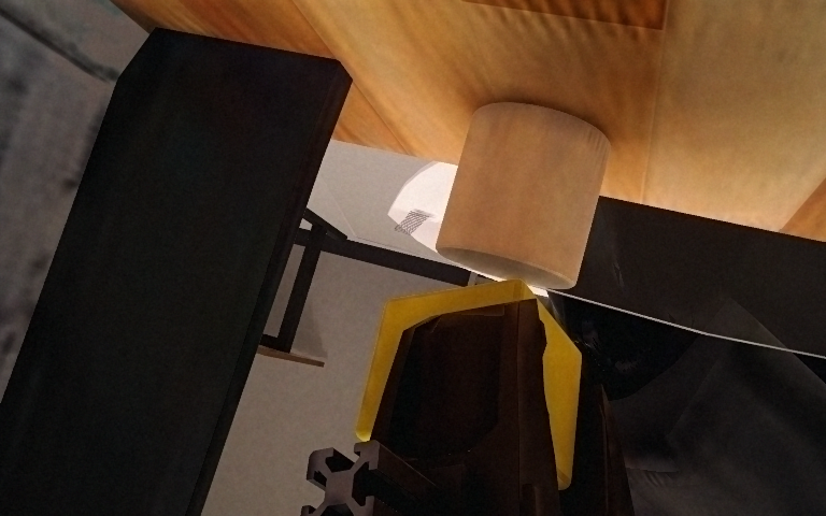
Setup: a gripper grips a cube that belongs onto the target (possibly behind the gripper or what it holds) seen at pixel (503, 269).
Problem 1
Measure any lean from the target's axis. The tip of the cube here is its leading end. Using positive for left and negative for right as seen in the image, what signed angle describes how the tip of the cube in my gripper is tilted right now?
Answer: 6°
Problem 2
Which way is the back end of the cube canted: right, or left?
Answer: It's canted right.
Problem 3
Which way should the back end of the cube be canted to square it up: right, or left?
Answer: It should be canted left.
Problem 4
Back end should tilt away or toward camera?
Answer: away
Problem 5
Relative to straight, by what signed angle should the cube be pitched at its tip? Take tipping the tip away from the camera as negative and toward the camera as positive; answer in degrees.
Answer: +25°
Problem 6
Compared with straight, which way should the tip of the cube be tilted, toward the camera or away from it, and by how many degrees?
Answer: Toward the camera, 25°
